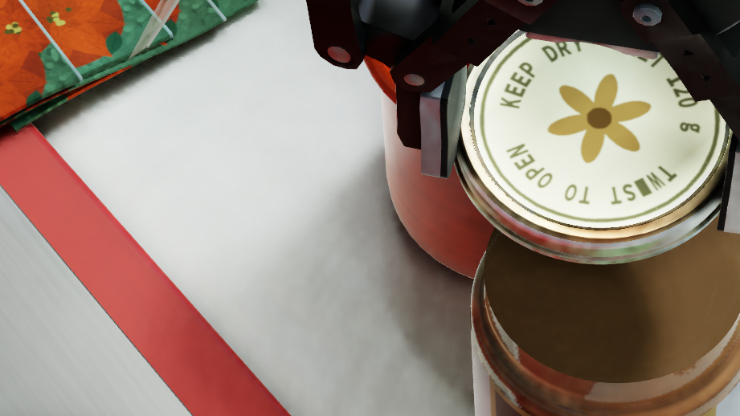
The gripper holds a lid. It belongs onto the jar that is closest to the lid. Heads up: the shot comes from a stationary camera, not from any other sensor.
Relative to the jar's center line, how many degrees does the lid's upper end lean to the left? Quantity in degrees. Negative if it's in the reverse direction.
-1
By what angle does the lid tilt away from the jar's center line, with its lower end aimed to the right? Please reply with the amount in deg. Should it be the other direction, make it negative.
-1
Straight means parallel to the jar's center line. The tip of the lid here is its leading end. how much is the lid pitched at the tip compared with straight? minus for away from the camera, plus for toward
-4°
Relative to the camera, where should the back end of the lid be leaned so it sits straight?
Away from the camera
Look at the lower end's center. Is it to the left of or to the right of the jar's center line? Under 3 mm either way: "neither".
Left
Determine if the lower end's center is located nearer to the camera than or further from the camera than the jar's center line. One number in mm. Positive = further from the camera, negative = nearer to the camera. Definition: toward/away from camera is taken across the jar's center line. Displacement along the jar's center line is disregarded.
20.0
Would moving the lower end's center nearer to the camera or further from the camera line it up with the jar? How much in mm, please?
Nearer, 20.0 mm
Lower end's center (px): (598,134)
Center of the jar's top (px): (615,269)
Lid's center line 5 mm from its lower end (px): (598,124)
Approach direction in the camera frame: [0.09, 0.54, 0.84]
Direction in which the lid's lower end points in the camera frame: [0.07, 0.47, 0.88]
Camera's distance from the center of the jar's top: 80.2 cm
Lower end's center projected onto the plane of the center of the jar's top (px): (597,203)
